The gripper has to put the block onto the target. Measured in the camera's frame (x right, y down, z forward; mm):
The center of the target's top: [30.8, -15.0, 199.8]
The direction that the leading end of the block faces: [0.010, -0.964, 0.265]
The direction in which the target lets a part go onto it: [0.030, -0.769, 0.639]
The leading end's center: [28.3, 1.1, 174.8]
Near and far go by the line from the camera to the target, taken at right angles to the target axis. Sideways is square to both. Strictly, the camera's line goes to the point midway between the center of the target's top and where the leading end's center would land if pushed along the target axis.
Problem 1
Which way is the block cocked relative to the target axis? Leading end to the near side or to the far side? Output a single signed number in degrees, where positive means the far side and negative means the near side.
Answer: -24.2
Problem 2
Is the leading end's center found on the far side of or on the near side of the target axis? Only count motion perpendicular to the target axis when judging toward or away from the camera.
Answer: near side
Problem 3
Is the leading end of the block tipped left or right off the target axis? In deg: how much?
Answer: 3.3° right
